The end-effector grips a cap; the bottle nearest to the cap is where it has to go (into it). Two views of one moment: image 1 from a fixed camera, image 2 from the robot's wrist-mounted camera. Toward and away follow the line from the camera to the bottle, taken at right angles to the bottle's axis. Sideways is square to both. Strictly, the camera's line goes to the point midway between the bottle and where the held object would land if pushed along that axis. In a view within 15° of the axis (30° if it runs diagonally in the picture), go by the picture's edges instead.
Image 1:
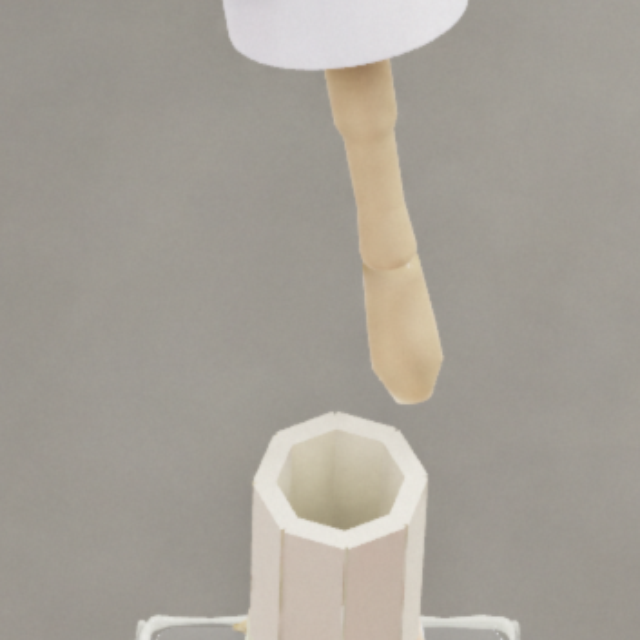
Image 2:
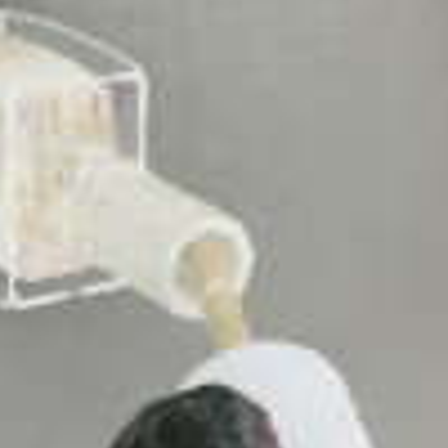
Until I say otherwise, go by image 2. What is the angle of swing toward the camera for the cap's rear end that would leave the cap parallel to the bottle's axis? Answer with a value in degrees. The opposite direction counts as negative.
-13
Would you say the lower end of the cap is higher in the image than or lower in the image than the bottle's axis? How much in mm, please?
Higher, 1.7 mm
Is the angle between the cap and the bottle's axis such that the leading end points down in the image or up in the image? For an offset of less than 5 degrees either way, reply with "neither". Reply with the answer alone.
Up
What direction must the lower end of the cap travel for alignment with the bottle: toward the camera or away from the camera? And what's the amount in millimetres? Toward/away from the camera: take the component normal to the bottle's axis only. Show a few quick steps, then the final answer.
Image 2: leading end at [201, 244], bottle at [207, 268]
Image 1: leading end at [413, 397], bottle at [340, 479]
Let g be the gap along the axis, d the offset away from image 2's camera, and s the offset downward in image 2
s ≈ -1.7 mm
In image 2 it looks -1.7 mm out along the axis: 0.64 g + 0.77 d + 0.01 s = -1.7
In image 1 it looks 5.5 mm out along the axis: 0.62 g - 0.66 d + 0.43 s = 5.5
Solving: g = 4.1 mm, d = -5.6 mm
Answer: Away, 5.6 mm
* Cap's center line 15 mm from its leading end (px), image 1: [378, 189]
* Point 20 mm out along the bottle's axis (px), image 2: [330, 342]
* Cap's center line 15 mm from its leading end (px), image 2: [230, 333]
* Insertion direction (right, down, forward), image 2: [-0.51, -0.26, 0.82]
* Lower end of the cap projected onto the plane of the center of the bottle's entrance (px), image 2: [178, 231]
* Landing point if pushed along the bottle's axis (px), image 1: [411, 436]
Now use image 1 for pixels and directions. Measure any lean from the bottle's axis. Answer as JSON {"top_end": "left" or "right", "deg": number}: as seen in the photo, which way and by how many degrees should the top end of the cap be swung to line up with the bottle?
{"top_end": "right", "deg": 11}
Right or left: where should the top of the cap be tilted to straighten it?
right
